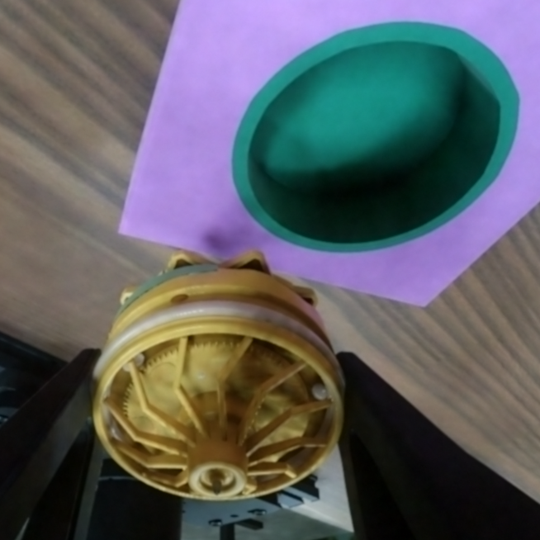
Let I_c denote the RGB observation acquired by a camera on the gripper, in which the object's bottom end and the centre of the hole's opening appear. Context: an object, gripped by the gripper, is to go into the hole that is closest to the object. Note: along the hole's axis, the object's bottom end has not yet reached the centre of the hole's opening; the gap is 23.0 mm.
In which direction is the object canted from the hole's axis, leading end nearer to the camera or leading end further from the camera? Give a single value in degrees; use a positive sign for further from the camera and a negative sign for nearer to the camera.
15
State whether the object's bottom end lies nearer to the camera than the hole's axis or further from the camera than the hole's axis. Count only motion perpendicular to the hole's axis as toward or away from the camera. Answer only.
further
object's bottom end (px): (218, 333)
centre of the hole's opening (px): (368, 159)
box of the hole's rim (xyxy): [247, 40, 500, 243]
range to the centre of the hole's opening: 11.0 cm
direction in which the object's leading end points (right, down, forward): [0.02, -0.43, 0.90]
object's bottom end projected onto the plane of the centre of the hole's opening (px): (219, 260)
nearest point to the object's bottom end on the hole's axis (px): (398, 231)
